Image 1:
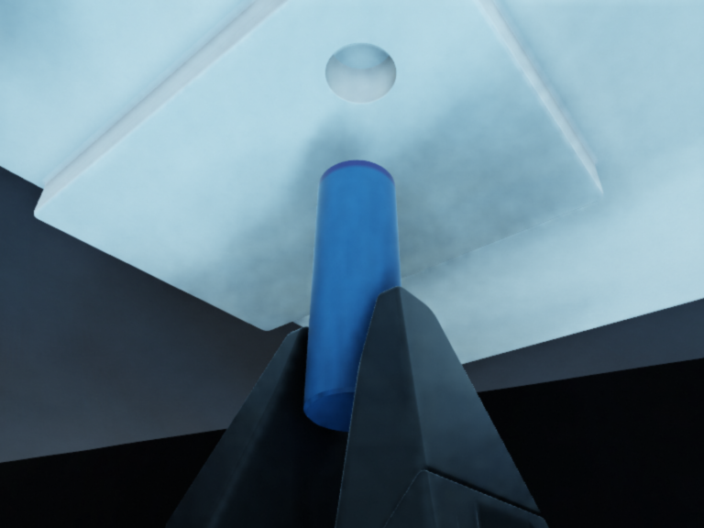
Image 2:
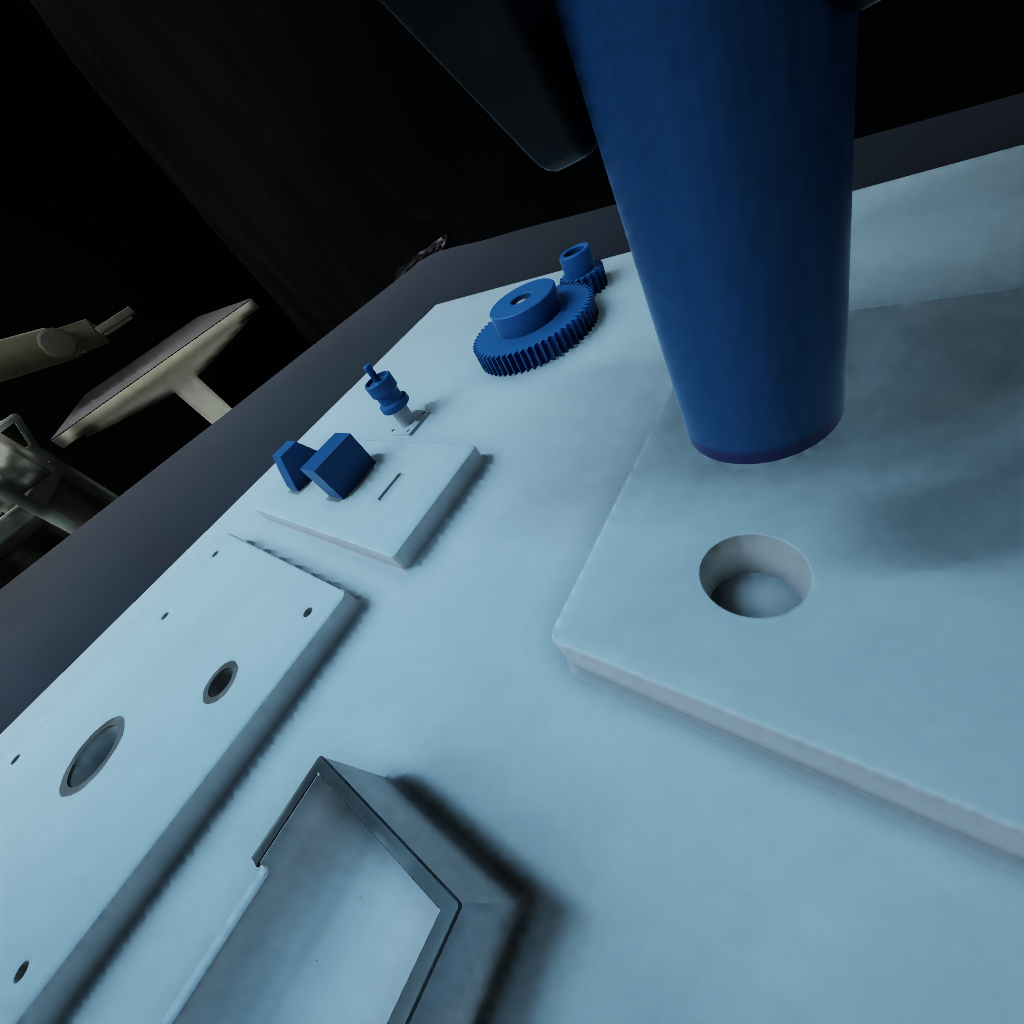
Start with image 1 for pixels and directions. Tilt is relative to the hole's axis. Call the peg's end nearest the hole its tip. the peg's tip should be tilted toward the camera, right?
yes

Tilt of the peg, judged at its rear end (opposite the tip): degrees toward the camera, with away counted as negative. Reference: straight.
5°

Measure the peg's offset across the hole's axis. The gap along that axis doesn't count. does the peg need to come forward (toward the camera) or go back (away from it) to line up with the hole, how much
forward, 2.0 mm

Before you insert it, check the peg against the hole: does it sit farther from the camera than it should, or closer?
Farther
